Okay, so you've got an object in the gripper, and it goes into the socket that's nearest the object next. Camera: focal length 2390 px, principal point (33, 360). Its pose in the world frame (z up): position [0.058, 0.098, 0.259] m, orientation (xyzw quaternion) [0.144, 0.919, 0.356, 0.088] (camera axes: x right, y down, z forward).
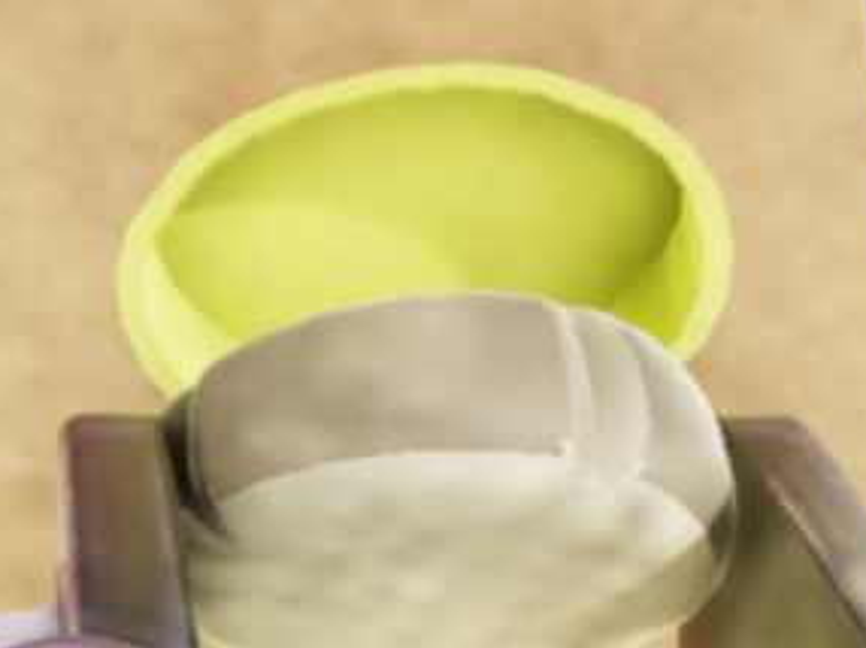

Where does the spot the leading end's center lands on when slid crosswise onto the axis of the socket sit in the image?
(431, 410)
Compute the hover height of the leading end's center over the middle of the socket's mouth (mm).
13.7 mm
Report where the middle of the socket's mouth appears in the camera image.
(420, 285)
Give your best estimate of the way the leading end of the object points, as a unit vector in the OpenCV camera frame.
[0.00, -0.82, 0.58]
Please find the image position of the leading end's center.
(417, 412)
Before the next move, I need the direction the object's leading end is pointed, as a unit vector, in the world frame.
[-0.01, -0.21, -0.98]
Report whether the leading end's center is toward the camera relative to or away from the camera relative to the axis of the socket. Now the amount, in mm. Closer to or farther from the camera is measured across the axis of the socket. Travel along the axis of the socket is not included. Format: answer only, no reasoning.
away, 0.1 mm
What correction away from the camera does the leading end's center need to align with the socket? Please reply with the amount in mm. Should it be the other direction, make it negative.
-0.1
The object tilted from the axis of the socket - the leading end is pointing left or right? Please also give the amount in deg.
left, 1°
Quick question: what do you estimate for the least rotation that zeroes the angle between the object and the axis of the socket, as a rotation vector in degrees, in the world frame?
[12, -1, 0]
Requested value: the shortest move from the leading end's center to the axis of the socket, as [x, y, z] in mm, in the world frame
[-1.0, 0.1, 0.0]
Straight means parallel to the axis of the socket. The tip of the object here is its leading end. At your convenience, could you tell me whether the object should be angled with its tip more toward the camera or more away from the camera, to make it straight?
Away
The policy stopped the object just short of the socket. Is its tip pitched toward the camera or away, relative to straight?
Its tip is pitched toward the camera.
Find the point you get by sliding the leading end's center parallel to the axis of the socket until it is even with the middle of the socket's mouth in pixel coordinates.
(407, 287)
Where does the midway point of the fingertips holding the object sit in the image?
(415, 526)
